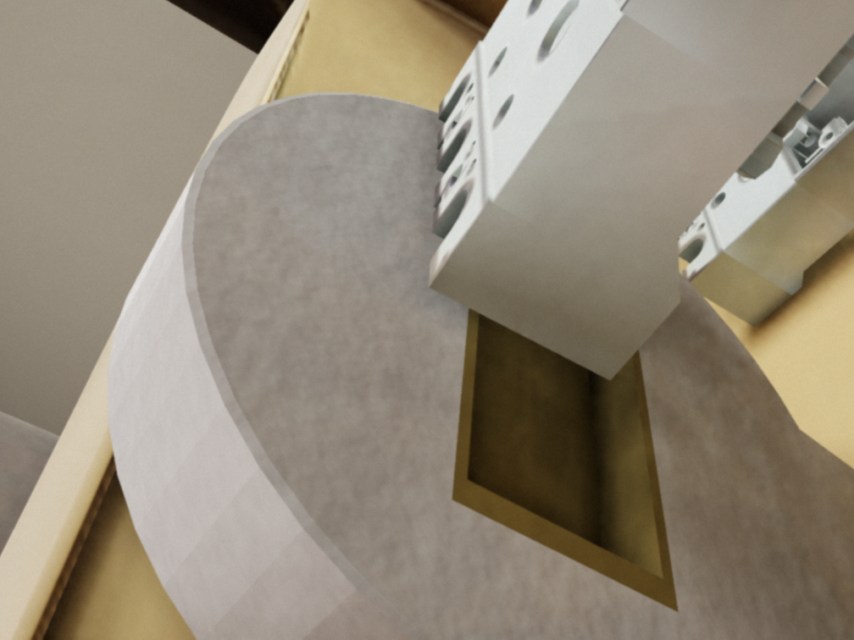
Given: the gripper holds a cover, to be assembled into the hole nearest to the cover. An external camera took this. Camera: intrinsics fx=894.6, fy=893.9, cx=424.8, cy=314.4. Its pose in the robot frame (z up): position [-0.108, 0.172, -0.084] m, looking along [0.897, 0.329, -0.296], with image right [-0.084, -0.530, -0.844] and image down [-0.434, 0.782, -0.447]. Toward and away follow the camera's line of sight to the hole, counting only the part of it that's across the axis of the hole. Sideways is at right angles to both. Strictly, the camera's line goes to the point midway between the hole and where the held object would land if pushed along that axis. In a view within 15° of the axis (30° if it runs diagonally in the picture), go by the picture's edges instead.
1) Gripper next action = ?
Tilt the cover's tail end 4° right and 4° towards the camera, pivoting on its leading end. Move the cover 22.9 mm right and 15.1 mm towards the camera. Then slide it straight in.

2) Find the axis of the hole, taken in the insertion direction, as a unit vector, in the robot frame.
[0.27, 0.96, 0.00]

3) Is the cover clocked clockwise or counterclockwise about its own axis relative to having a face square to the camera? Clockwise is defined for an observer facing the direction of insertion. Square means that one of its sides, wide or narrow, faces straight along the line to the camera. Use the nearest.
counterclockwise

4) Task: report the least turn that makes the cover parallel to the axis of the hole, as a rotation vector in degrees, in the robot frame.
[2, -1, -5]

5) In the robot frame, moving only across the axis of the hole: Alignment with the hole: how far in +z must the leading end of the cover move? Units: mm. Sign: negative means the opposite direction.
-14.1

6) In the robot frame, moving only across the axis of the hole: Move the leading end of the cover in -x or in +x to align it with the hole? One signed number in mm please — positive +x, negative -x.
-22.6
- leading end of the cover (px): (510, 220)
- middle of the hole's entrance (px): (561, 354)
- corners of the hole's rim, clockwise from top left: (487, 194), (620, 275), (663, 578), (467, 479)
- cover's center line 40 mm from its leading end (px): (645, 34)
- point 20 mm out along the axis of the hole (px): (637, 278)
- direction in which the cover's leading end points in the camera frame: [-0.50, 0.71, 0.49]
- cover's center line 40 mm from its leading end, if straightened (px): (656, 47)
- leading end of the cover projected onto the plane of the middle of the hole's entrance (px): (494, 240)
